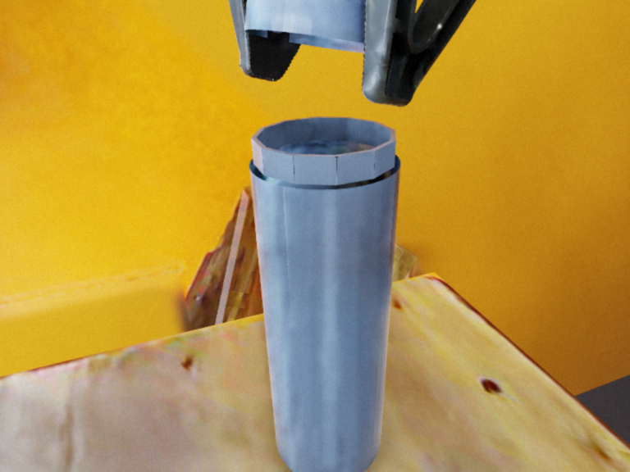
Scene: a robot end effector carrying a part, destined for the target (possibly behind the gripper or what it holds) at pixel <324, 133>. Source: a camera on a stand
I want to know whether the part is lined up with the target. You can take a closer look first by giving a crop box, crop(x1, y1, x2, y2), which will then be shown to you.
crop(190, 0, 430, 240)
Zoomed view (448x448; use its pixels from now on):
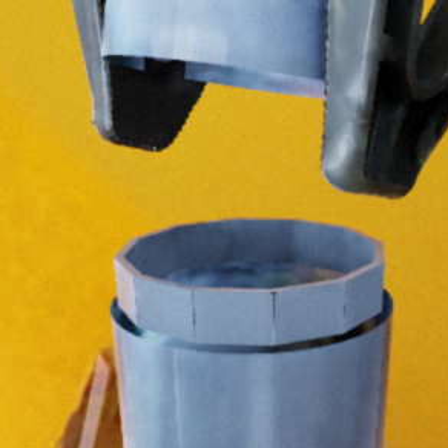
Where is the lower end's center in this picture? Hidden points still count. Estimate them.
(257, 82)
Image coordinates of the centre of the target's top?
(250, 249)
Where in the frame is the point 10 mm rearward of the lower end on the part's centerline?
(267, 7)
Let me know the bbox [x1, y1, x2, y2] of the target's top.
[115, 217, 385, 291]
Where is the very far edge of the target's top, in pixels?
(250, 217)
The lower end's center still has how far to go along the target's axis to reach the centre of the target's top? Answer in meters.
0.0238 m
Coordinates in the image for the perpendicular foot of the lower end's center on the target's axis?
(248, 85)
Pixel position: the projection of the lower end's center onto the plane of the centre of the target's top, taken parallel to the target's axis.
(258, 243)
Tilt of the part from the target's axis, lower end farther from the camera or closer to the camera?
Closer
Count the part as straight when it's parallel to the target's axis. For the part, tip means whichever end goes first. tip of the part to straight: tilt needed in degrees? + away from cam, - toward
+9°
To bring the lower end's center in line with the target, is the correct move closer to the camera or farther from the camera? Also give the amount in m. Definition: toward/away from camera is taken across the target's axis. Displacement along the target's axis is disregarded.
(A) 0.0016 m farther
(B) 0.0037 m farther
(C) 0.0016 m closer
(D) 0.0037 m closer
D
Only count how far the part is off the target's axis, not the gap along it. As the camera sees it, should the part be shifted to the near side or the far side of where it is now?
the near side
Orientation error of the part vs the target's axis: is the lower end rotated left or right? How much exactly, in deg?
Left, 9 degrees
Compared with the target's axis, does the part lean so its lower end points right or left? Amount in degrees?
Left, 9 degrees
